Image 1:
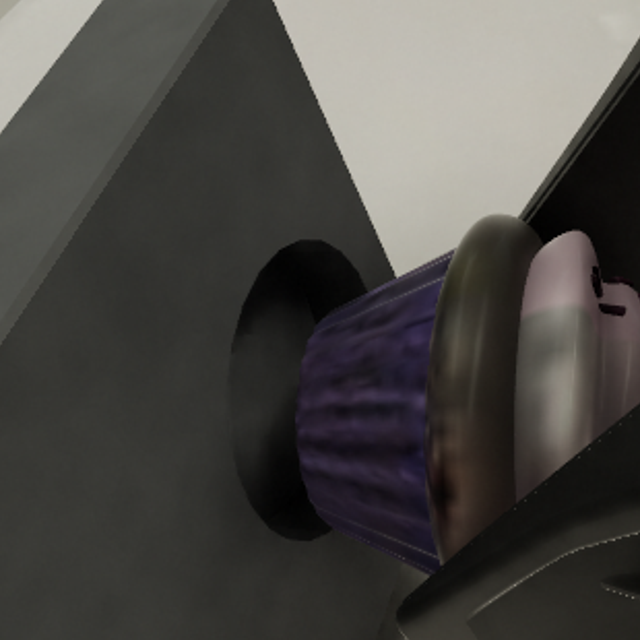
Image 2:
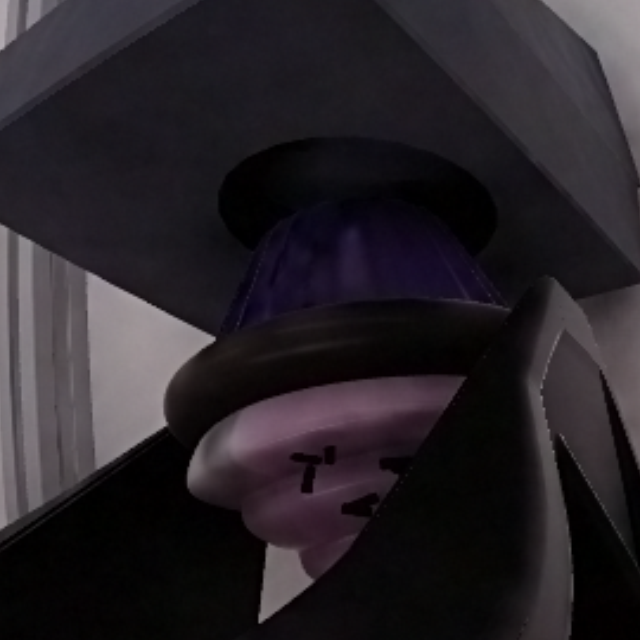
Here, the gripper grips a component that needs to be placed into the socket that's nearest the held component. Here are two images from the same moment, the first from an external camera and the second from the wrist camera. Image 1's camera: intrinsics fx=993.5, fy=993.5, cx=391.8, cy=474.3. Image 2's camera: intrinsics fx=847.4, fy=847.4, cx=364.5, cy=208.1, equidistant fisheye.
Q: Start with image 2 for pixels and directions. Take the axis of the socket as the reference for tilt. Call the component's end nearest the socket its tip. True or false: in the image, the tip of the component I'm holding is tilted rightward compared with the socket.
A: False
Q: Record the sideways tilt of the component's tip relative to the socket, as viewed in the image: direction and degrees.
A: Left, 10.1°
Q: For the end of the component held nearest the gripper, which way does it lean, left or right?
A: right
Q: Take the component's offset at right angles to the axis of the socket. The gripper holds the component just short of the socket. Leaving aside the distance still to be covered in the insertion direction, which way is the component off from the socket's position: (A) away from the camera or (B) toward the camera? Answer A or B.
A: A
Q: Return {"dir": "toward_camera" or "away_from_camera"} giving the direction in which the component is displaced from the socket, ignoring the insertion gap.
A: {"dir": "away_from_camera"}
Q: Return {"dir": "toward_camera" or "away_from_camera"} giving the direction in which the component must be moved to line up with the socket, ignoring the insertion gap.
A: {"dir": "toward_camera"}
